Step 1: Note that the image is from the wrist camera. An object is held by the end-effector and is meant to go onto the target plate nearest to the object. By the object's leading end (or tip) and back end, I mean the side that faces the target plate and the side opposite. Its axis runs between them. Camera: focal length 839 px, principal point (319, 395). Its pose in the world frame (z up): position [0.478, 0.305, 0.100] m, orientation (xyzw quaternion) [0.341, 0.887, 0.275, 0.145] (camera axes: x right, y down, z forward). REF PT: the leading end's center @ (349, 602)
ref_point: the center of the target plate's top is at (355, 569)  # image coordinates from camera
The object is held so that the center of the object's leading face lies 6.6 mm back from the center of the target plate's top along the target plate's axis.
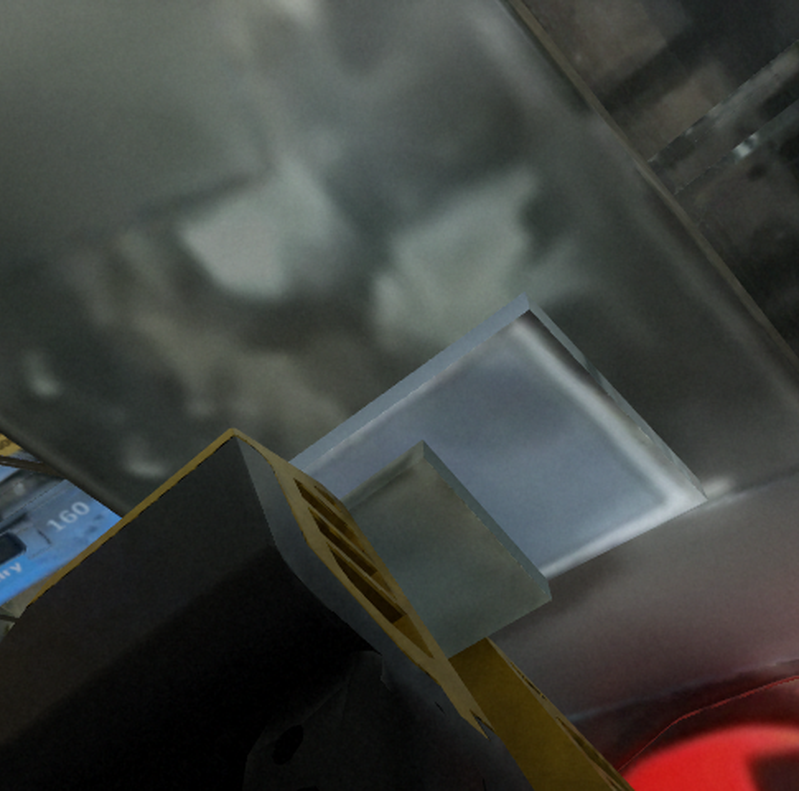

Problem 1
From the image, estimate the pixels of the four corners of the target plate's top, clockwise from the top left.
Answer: (65, 625), (534, 304), (709, 501), (242, 737)

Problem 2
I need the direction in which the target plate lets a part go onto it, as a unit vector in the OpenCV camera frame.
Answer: [0.07, -0.59, 0.81]

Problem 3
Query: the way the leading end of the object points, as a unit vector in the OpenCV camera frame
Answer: [0.07, -0.47, 0.88]

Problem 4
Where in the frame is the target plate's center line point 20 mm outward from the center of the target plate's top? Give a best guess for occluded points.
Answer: (350, 673)

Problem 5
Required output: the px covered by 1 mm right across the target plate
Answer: 6.1

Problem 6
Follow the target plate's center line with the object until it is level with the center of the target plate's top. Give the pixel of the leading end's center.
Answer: (350, 570)

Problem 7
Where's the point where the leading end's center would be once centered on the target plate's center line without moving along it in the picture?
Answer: (353, 601)

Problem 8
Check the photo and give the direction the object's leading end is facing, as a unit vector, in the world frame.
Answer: [0.09, 0.11, -0.99]

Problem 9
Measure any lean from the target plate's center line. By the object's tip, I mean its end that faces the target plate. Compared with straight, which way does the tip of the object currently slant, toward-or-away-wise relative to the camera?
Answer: Away from the camera

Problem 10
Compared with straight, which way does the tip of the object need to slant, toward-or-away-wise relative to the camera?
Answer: Toward the camera

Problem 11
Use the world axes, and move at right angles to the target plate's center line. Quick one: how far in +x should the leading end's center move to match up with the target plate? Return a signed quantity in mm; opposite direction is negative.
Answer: -1

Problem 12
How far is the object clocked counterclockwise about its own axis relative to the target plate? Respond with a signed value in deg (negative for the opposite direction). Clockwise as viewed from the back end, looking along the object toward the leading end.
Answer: 0
